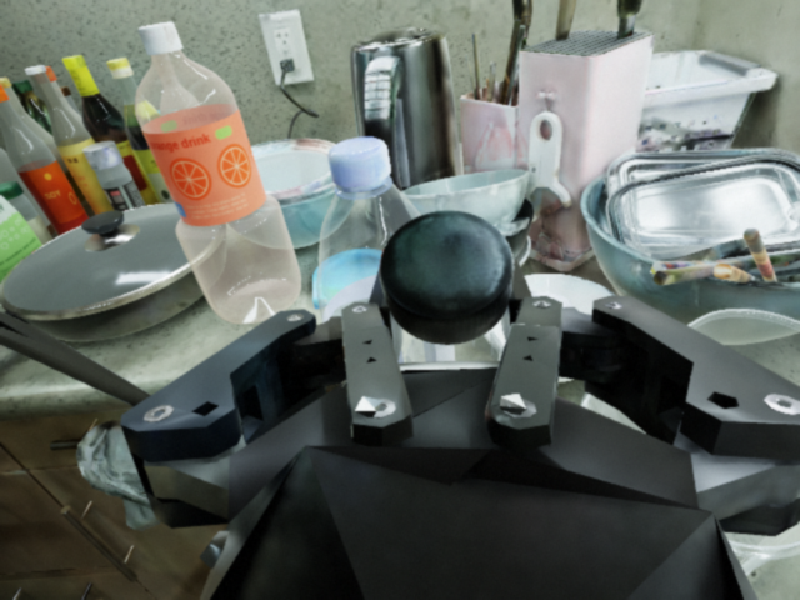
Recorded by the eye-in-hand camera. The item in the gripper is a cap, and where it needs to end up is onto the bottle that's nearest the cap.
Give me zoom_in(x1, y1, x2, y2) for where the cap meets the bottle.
zoom_in(340, 220, 590, 470)
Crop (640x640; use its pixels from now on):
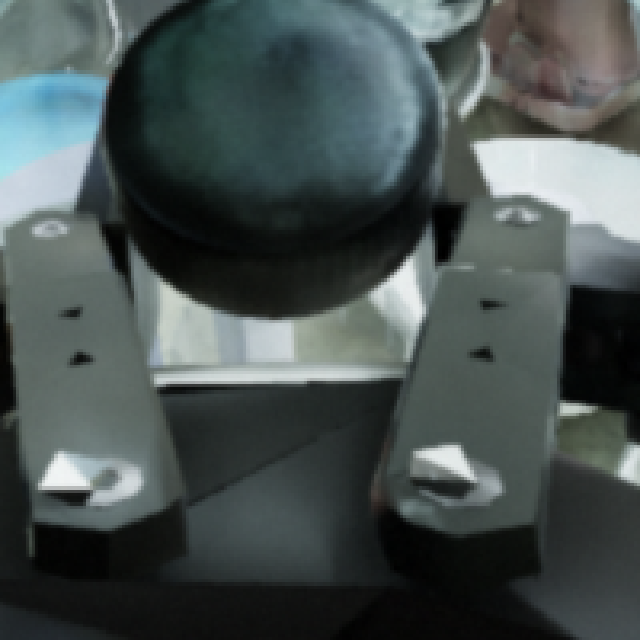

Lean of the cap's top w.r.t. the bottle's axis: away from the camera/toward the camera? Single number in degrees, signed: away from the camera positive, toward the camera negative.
-22

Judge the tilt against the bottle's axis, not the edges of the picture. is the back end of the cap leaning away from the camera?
no

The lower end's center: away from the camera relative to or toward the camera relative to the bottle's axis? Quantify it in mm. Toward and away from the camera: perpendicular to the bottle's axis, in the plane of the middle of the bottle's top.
away, 0.2 mm

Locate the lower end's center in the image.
(275, 174)

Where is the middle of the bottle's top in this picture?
(293, 337)

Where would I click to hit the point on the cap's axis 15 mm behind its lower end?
(269, 105)

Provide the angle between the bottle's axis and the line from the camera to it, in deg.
47°

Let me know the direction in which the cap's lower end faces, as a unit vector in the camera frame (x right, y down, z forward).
[0.13, 0.52, 0.85]

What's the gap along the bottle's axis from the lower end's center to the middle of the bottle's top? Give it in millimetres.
28.3 mm

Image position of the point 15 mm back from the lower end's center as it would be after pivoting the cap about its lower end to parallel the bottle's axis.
(266, 73)

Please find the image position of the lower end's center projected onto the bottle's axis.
(280, 175)

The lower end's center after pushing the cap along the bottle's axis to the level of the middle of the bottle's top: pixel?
(288, 336)

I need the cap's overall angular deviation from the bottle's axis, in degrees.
22°
